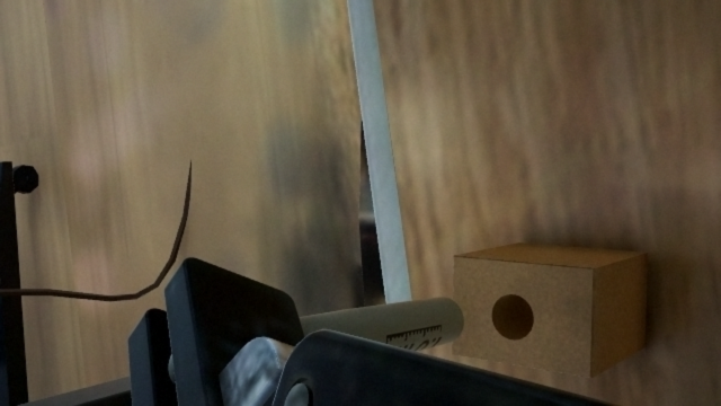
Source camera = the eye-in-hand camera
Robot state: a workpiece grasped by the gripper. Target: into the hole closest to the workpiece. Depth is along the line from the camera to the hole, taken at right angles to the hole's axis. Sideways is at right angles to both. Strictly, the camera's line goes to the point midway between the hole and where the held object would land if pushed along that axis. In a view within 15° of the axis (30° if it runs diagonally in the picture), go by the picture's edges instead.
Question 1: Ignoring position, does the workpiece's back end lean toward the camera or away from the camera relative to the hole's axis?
toward

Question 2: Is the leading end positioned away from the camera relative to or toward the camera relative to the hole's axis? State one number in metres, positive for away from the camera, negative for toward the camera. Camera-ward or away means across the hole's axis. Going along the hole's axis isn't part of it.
0.002

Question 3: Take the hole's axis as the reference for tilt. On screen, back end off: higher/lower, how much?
Higher, 3°

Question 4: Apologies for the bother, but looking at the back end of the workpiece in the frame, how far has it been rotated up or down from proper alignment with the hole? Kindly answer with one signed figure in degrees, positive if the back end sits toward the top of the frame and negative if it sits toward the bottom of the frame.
+3°
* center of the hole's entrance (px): (512, 317)
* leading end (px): (443, 320)
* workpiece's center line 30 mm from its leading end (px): (378, 332)
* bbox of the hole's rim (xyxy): [491, 294, 533, 340]
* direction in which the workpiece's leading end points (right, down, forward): [0.53, 0.03, 0.85]
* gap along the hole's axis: 0.030 m
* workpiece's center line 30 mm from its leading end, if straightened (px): (370, 342)
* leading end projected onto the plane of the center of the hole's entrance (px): (499, 302)
